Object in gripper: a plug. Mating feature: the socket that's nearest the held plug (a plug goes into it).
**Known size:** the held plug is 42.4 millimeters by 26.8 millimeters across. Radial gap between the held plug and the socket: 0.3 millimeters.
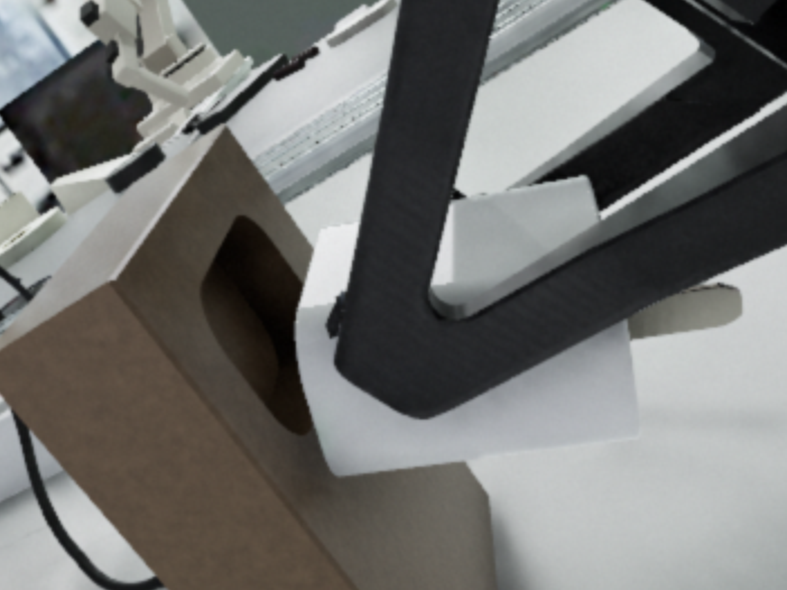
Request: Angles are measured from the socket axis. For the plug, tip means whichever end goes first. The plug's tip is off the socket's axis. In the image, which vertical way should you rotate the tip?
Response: Down

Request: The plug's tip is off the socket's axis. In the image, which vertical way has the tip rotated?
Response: Up

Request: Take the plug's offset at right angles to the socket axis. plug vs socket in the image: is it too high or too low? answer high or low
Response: low

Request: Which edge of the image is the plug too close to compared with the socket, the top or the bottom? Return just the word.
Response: bottom

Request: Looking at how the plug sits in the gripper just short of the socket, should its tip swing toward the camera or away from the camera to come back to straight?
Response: Its tip should swing 5° away from the camera.

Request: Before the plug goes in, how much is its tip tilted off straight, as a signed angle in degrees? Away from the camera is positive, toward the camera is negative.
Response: -5°

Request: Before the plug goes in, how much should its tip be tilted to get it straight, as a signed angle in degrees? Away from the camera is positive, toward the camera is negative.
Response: +5°
